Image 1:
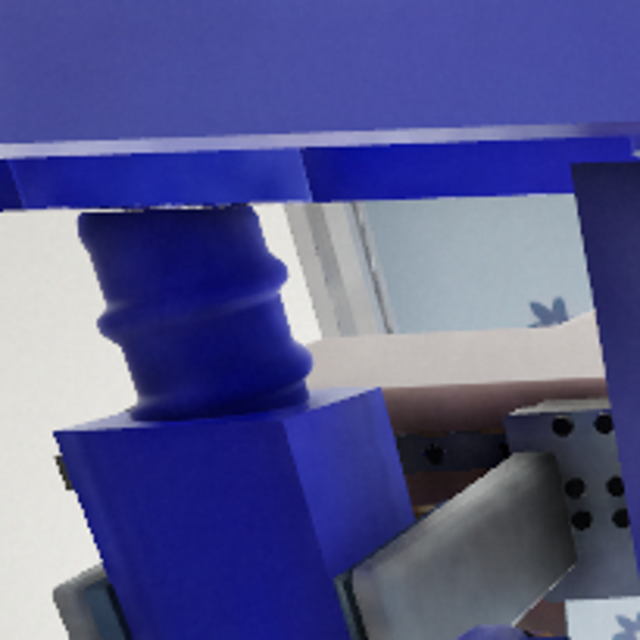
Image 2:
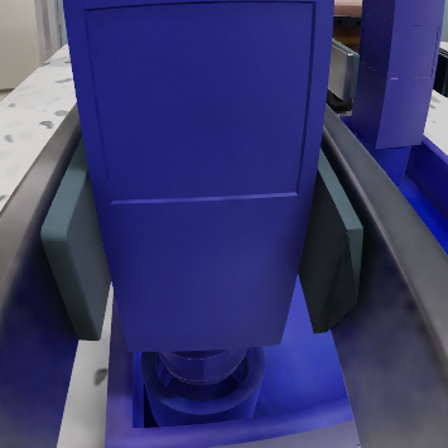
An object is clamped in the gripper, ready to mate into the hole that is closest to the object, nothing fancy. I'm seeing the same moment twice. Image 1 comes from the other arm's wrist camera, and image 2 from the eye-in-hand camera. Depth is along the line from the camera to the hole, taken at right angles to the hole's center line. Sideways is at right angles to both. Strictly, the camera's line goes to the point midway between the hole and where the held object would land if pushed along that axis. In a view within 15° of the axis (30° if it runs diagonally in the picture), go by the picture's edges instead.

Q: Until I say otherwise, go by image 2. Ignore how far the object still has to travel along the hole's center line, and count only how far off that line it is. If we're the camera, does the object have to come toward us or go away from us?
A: toward us
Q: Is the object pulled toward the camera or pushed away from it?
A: pushed
